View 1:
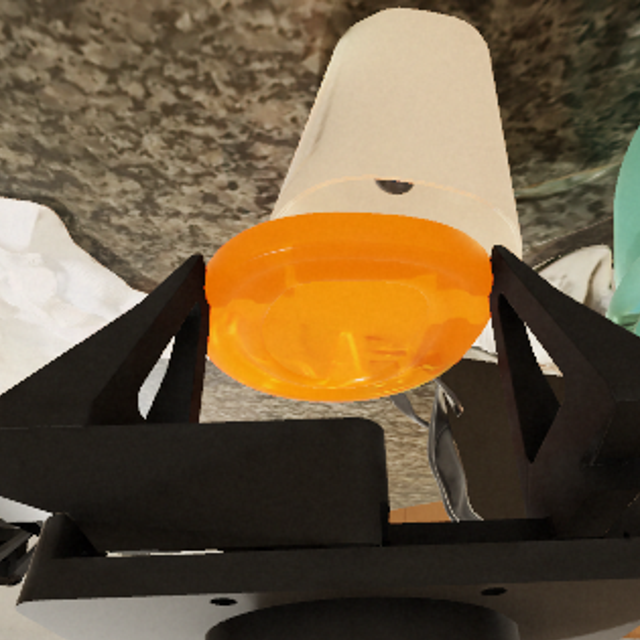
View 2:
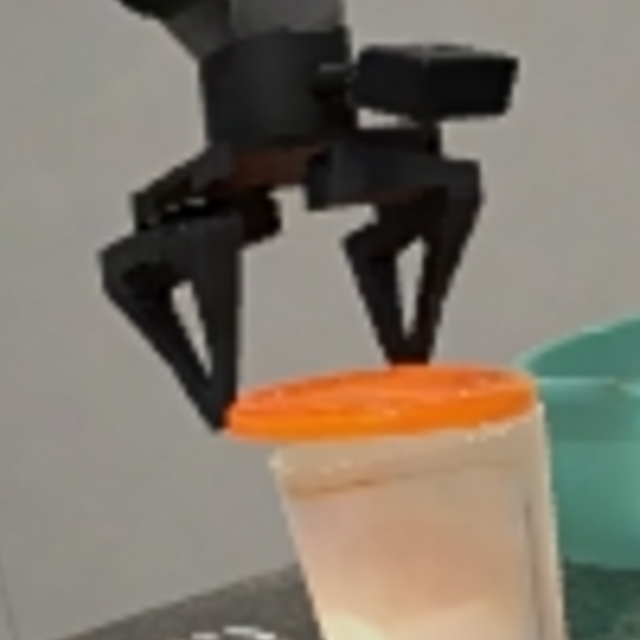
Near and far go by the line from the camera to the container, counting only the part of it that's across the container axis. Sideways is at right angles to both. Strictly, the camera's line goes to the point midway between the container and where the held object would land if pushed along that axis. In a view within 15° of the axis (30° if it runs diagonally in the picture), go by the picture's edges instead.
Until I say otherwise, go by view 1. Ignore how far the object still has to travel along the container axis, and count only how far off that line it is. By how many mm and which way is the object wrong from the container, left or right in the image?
13 mm left
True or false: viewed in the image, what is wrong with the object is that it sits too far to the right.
False
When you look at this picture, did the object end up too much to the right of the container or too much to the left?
left
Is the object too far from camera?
Yes
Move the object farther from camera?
No
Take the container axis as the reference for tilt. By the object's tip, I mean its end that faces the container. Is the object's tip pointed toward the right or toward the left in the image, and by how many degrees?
Toward the left, 7.3°
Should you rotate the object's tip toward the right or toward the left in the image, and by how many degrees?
Toward the right, 7.3°
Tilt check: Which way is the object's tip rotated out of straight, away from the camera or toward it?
The tip is rotated 4.2° toward the camera.
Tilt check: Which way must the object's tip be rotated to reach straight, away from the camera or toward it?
The tip must be rotated 4.2° away from the camera.
